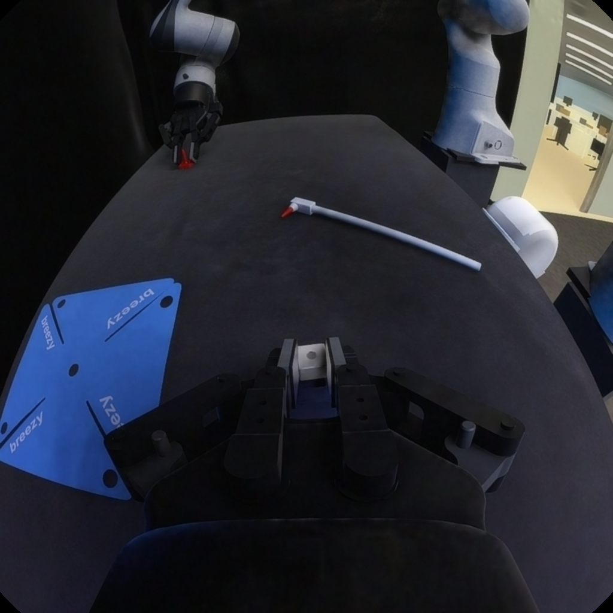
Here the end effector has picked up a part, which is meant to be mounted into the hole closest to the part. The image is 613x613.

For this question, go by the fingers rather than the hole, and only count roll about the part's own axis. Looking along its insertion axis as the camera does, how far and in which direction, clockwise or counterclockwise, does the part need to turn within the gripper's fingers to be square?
It needs to turn 6° clockwise in the fingers.
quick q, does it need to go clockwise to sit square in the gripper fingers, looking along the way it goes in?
yes
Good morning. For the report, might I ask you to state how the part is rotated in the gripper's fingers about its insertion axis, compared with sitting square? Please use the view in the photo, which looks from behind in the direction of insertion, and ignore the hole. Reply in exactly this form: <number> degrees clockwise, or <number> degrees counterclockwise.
6 degrees counterclockwise
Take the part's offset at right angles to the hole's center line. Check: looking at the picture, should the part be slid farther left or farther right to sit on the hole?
Farther left
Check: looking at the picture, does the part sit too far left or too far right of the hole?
Too far right
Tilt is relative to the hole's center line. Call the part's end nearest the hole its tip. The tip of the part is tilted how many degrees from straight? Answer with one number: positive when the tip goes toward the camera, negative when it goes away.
+8°
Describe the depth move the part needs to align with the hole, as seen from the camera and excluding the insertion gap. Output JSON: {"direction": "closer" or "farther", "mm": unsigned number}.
{"direction": "closer", "mm": 2.7}
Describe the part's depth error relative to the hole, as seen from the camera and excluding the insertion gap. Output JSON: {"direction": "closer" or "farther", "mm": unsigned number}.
{"direction": "farther", "mm": 2.7}
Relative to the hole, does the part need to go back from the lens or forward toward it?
Forward toward the lens, 2.7 mm.
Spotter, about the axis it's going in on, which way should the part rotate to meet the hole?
Clockwise
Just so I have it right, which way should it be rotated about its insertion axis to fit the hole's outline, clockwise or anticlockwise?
Clockwise
